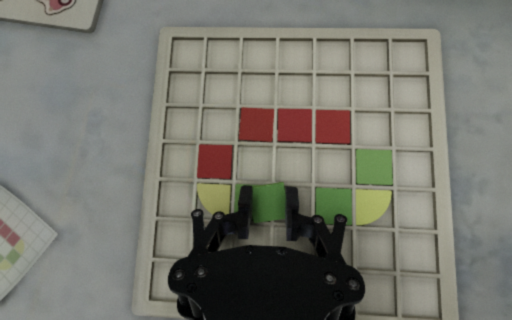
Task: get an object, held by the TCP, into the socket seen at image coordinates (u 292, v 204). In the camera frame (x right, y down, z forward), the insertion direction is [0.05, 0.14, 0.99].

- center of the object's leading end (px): (268, 201)
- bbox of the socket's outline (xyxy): [273, 185, 311, 224]
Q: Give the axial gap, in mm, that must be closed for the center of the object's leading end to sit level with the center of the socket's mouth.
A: Can't tell exactly when looking along the axis: probably 0 to 9 mm. A side view would settle it.
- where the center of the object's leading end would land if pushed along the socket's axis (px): (268, 201)
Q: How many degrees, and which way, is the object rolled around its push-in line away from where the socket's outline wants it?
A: 12° counterclockwise.
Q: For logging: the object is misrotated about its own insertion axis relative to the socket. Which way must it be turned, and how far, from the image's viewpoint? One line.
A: clockwise 12 degrees
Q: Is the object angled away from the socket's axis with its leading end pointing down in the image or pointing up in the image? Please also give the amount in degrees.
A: Hard to tell from this view: probably between 41° up and 3° down. I'd look again from closer, or from another side.
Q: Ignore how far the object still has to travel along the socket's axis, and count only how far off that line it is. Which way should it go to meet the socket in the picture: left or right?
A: Right
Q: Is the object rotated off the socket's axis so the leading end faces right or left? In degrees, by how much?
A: Unclear from this view: somewhere between 19° left and 26° right. I'd look again from closer, or from another side.
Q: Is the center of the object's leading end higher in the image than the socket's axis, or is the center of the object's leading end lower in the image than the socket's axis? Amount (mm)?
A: 2 mm higher
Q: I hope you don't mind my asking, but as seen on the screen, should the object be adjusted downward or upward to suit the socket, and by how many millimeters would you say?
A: Downward, 2 mm
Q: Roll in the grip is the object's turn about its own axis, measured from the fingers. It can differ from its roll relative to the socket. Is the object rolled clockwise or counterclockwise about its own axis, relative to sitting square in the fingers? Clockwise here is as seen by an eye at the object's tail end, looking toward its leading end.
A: counterclockwise
